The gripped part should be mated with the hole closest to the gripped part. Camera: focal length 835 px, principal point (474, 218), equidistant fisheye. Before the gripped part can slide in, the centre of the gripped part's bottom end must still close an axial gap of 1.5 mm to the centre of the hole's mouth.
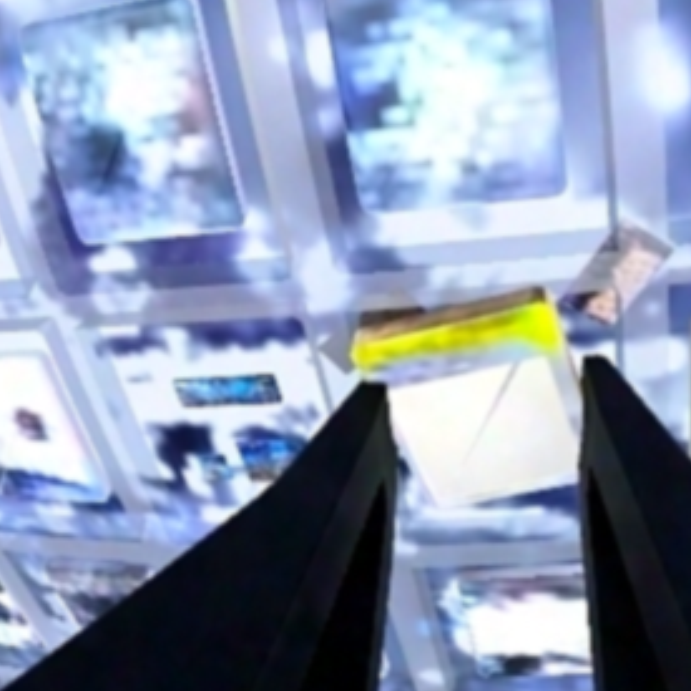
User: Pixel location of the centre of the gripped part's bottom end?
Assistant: (485, 395)
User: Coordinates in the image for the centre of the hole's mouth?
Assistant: (500, 436)
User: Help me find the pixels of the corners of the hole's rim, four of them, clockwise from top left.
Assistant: (343, 311), (622, 288), (628, 533), (404, 546)
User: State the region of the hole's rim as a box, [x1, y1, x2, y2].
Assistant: [343, 288, 628, 546]
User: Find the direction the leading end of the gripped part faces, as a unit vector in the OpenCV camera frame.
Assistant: [0.03, -0.50, 0.87]
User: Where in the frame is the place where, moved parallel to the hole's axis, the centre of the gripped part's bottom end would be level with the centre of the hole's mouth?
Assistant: (485, 389)
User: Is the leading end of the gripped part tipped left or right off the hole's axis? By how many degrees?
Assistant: Left, 1 degree
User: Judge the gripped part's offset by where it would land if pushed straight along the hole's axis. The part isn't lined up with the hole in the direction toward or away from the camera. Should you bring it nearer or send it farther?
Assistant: Farther
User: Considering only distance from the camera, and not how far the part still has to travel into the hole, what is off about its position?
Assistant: It is too close to the camera
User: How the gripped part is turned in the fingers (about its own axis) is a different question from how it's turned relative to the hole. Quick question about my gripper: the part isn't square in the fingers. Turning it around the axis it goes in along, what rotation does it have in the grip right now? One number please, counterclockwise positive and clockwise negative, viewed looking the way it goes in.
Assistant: 17°
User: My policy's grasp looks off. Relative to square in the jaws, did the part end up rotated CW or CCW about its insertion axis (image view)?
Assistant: CCW
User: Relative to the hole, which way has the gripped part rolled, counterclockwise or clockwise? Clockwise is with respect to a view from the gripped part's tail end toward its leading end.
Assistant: Counterclockwise
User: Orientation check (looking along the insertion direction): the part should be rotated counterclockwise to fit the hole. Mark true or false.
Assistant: False
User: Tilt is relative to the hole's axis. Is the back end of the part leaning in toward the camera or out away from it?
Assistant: away
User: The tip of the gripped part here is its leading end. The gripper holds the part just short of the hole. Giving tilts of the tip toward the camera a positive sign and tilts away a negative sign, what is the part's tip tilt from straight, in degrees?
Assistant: +3°
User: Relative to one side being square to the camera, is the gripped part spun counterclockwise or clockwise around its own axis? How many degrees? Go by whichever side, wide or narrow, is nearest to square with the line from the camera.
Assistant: Counterclockwise, 19 degrees
